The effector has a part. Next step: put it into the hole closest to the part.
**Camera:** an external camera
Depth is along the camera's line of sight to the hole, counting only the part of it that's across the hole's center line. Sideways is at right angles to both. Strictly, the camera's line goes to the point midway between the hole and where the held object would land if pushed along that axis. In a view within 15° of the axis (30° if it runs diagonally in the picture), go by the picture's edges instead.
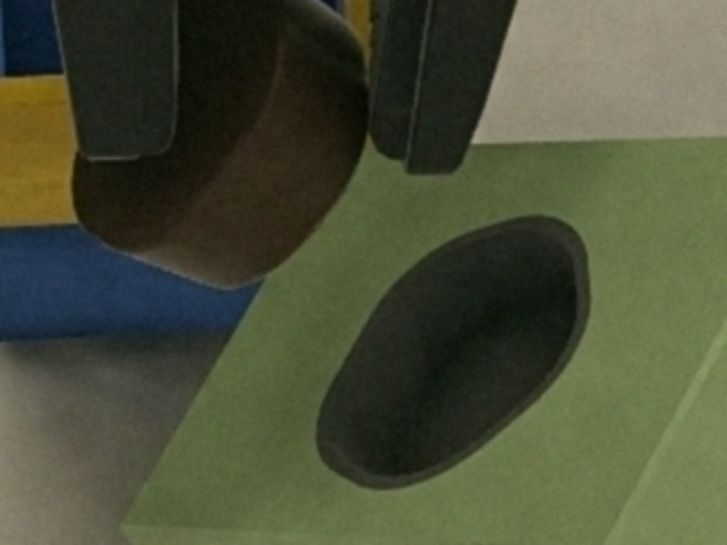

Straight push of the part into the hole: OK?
Not yet. Tilt the part's back end 15.5° to the right and 2.8° further from the camera, pivoting on its leading end. Move the part 1.4 mm to the left and 4.0 mm further from the camera. Then push it straight in.
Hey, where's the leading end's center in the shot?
[310, 173]
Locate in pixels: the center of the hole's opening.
[455, 350]
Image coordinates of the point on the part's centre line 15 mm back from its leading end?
[182, 103]
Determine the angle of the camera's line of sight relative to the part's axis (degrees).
57.8°
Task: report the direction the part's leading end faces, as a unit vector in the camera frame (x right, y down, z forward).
[0.75, 0.40, 0.53]
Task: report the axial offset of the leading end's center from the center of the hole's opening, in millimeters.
26.7 mm
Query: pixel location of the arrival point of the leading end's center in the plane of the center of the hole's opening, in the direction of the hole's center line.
[482, 357]
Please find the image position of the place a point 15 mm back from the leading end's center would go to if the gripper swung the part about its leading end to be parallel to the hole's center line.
[209, 64]
